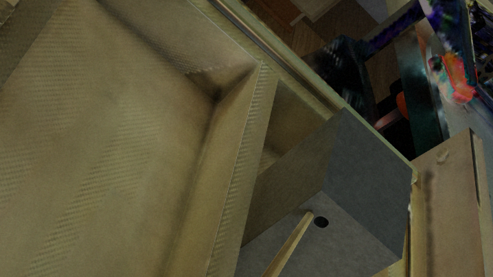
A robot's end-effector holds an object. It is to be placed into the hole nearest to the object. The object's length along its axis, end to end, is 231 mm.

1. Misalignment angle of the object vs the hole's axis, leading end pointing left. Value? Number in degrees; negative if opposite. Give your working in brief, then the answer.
Leading end at (309, 214)
20 mm back along its center line: (286, 251)
If it were straight, that would be at (299, 252)
The difference has a component of 12.9 px left
At about 3.0 px/mm, that's 12.9 / 3.0 = 4.3 mm
Its rear end leans asin(4.3 / 20) = 12° that way, so its leading end points right
Answer: -12
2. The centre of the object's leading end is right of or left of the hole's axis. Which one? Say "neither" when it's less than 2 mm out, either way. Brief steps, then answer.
Leading end at (309, 214), hole at (321, 222)
Gap along the axis ≈ 1.5 mm
Pushed straight in, it lands at (310, 212)
Its miss has a component of 12.7 px left
Scale that way ≈ 2.81 px/mm
Offset = 12.7 / 2.81 = 4.5 mm
Answer: Left
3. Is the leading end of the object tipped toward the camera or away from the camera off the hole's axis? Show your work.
If it were straight, the object would be seen about 41° from end-on
It's seen about 46° from end-on
Its rear end leans 46 - 41 = 5° away from the camera, so its leading end points toward the camera
Answer: Toward
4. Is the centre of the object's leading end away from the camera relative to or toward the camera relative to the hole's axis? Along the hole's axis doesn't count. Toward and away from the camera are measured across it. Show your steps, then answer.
Leading end at (309, 214), hole at (321, 222)
Gap along the axis ≈ 1.5 mm
Pushed straight in, it lands at (310, 212)
Its miss has a component of 6.7 px toward the camera
Scale that way ≈ 2.11 px/mm
Offset = 6.7 / 2.11 = 3.2 mm
Answer: Toward
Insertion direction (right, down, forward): [0.25, -0.61, 0.75]
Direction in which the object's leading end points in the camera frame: [0.46, -0.59, 0.67]
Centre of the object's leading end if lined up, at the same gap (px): (320, 224)
